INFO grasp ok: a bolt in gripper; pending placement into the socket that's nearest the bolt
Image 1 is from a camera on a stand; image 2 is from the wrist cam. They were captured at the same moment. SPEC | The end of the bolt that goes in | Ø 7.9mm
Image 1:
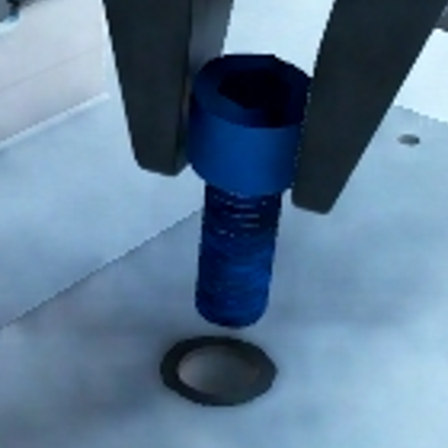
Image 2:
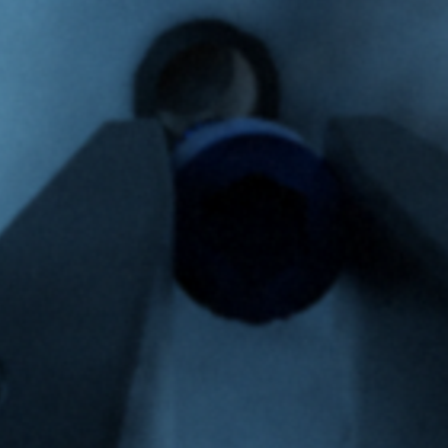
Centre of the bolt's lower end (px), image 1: (230, 306)
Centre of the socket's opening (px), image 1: (218, 369)
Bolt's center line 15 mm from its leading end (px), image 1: (243, 197)
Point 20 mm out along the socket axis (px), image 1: (221, 207)
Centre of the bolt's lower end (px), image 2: (218, 164)
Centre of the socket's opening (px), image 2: (206, 93)
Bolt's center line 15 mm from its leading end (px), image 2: (236, 195)
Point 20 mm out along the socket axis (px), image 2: (258, 159)
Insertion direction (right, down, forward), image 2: [-0.10, -0.10, 0.99]
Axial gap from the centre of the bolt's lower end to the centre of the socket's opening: 5.3 mm
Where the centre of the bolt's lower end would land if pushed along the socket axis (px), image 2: (206, 147)
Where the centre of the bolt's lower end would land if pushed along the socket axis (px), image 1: (229, 346)
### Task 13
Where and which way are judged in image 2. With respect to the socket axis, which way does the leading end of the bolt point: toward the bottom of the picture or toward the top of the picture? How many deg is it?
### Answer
8° down
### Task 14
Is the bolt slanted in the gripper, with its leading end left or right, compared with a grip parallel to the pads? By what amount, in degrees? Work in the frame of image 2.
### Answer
0°
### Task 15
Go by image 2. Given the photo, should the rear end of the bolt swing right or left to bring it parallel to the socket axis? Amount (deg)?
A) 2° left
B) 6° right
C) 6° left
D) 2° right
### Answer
B
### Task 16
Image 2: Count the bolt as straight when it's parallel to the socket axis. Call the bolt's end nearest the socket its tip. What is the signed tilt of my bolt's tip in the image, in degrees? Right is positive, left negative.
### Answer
6°
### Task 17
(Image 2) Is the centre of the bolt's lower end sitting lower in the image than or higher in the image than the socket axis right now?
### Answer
Lower
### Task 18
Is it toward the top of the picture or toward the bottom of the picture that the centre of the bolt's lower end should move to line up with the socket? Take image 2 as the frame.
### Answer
Up
